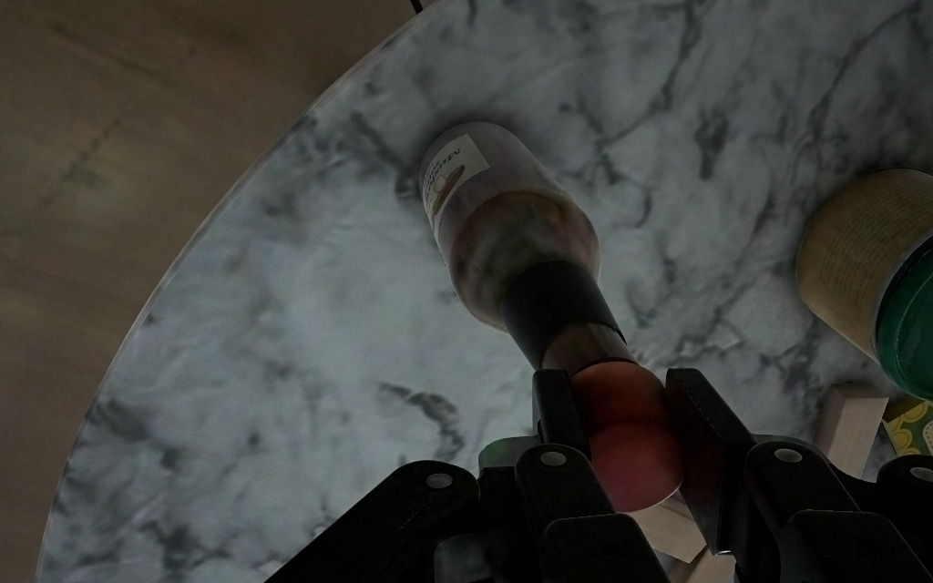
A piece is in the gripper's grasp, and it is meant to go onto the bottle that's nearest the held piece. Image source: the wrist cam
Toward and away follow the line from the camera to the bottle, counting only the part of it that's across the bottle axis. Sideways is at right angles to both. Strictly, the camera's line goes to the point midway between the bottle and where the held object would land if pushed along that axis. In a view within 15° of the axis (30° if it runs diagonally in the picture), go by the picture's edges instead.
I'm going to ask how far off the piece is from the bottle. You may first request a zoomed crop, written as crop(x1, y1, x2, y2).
crop(510, 300, 690, 480)
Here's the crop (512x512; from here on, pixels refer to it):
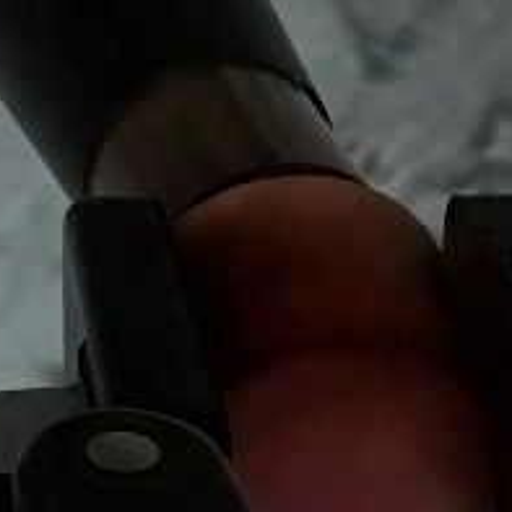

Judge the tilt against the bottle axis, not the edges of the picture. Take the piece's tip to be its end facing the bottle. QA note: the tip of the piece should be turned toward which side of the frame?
Left
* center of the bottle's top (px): [273, 279]
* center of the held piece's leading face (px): [286, 309]
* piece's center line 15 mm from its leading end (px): [320, 436]
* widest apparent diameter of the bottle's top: 269 px
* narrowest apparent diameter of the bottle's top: 213 px
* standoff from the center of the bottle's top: 4.3 mm
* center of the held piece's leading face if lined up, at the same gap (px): [291, 309]
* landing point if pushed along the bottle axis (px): [268, 278]
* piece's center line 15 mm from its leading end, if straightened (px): [356, 426]
